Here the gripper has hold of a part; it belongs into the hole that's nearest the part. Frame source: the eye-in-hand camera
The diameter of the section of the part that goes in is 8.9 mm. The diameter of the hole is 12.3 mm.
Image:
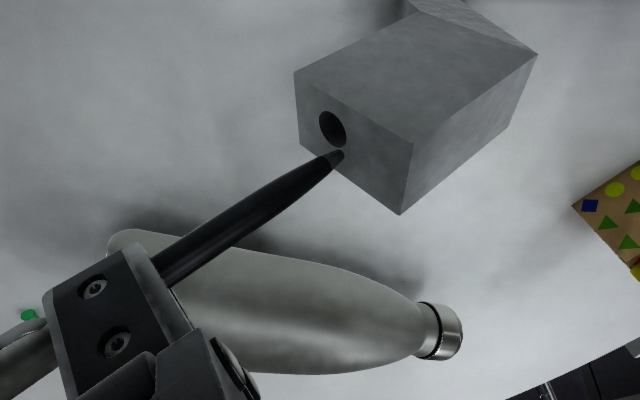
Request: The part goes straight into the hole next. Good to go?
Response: Not yet. Move the part 7.6 mm up in the image. Then slide it straight in.

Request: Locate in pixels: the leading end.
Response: [341, 153]

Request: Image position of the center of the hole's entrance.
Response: [332, 129]

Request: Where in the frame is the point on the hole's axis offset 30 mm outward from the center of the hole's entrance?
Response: [252, 178]

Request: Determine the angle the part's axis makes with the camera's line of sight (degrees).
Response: 59°

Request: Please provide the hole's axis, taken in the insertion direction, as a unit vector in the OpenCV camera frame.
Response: [0.74, -0.52, 0.43]

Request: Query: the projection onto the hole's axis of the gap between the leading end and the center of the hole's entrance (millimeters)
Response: 2.0 mm

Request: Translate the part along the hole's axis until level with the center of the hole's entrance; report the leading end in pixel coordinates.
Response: [346, 150]
